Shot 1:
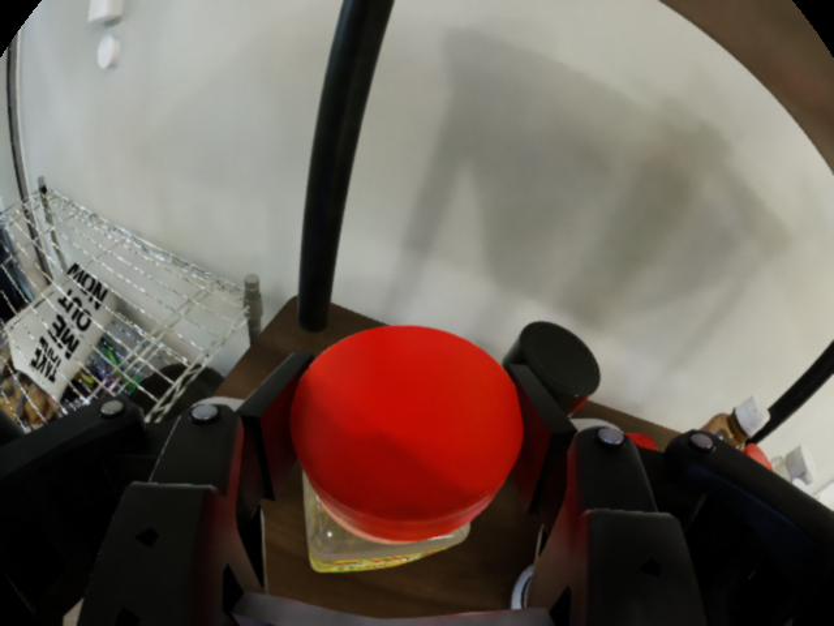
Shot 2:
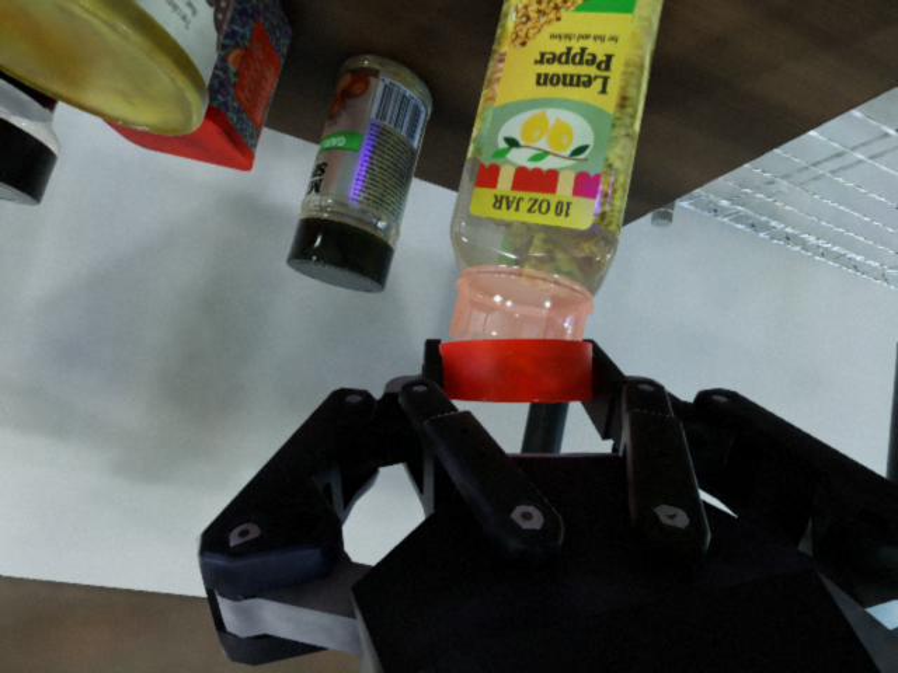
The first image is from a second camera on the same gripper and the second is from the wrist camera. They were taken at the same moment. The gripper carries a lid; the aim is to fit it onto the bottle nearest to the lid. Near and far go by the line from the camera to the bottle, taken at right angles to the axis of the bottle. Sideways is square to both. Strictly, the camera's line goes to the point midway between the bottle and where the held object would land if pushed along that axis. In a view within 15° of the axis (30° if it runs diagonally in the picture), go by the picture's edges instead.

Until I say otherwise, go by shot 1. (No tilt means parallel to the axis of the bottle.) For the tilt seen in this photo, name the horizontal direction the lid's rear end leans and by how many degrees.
Left, 12.4°
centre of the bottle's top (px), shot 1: (392, 463)
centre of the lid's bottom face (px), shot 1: (405, 443)
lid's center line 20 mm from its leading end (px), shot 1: (408, 402)
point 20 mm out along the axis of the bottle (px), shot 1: (408, 437)
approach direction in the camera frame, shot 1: [-0.27, 0.71, 0.65]
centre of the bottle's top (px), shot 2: (521, 300)
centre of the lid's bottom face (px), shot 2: (513, 344)
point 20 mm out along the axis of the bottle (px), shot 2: (511, 351)
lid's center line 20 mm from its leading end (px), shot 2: (513, 399)
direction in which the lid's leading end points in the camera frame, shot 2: [0.00, -1.00, 0.09]
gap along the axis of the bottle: 17.3 mm
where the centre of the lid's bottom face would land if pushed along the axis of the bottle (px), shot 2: (522, 300)
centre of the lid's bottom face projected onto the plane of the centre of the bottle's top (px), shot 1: (392, 465)
